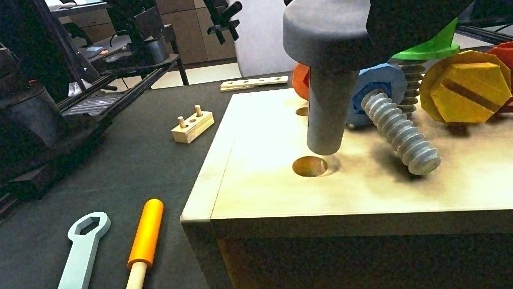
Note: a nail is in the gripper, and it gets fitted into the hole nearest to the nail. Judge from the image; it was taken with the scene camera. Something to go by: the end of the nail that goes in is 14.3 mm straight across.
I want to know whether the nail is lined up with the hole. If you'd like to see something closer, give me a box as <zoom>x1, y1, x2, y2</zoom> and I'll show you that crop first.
<zoom>190, 0, 430, 240</zoom>
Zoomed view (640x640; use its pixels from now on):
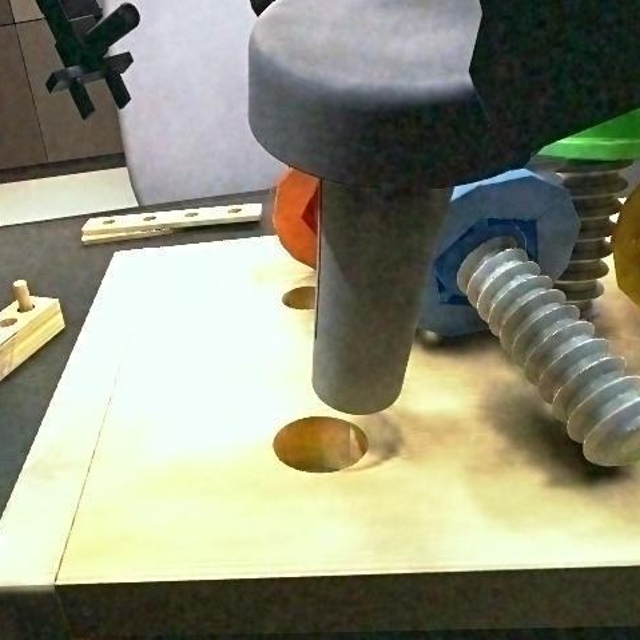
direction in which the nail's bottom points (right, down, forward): [0.09, 0.67, 0.74]
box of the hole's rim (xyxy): [273, 415, 367, 472]
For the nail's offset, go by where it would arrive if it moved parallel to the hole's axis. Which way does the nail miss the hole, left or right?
right
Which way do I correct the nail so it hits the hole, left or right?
left
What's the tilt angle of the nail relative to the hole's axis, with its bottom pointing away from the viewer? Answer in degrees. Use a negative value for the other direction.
15
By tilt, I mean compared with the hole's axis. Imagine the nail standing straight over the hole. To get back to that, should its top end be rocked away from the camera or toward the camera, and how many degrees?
Away from the camera, 15 degrees.
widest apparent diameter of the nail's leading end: 90 px
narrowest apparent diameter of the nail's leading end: 64 px
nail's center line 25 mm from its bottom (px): (373, 256)
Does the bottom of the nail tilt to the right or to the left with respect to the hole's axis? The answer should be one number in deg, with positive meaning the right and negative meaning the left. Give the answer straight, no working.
-5
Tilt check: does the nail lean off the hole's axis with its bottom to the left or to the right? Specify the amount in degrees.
5° left
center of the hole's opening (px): (319, 442)
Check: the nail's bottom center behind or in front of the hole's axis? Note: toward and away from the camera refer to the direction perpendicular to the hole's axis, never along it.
behind
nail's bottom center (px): (355, 382)
